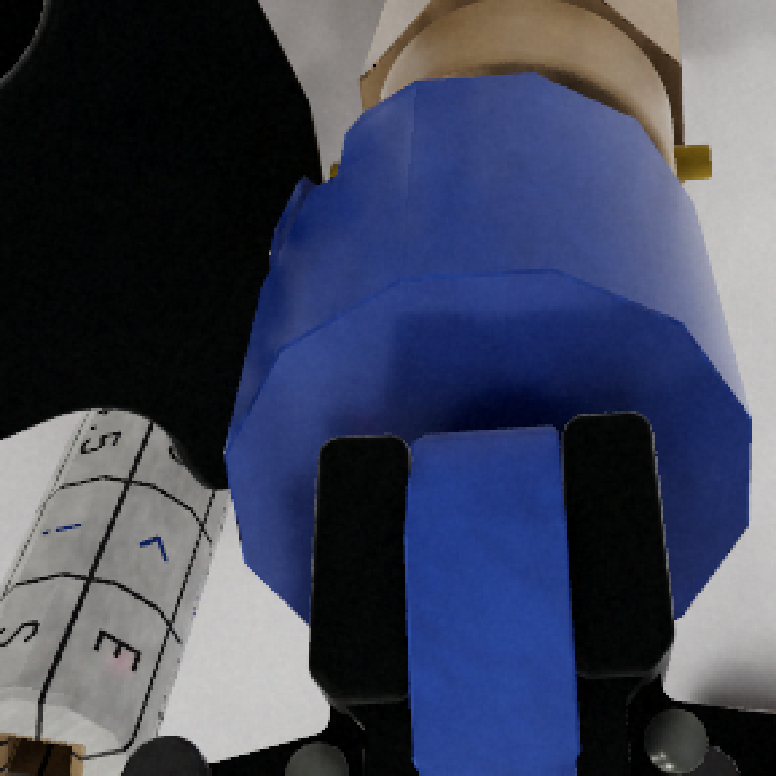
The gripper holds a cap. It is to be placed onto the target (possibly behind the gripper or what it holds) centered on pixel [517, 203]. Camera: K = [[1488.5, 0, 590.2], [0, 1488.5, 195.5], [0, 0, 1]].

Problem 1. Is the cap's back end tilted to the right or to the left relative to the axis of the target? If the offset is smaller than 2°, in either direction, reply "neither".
Right
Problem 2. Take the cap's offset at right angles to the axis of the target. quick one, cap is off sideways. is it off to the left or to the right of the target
to the left
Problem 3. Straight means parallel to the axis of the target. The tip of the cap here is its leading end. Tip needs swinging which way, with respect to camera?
Toward the camera.
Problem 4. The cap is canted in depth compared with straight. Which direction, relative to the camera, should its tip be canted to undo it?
Toward the camera
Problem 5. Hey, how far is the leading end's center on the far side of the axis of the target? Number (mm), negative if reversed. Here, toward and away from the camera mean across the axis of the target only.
+2.3
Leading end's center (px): (489, 263)
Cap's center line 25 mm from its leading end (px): (492, 390)
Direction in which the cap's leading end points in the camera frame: [-0.07, -0.48, 0.87]
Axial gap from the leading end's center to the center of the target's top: 10.1 mm
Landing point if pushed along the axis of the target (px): (495, 217)
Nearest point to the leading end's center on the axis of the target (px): (513, 249)
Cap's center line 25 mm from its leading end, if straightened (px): (473, 398)
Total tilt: 5°
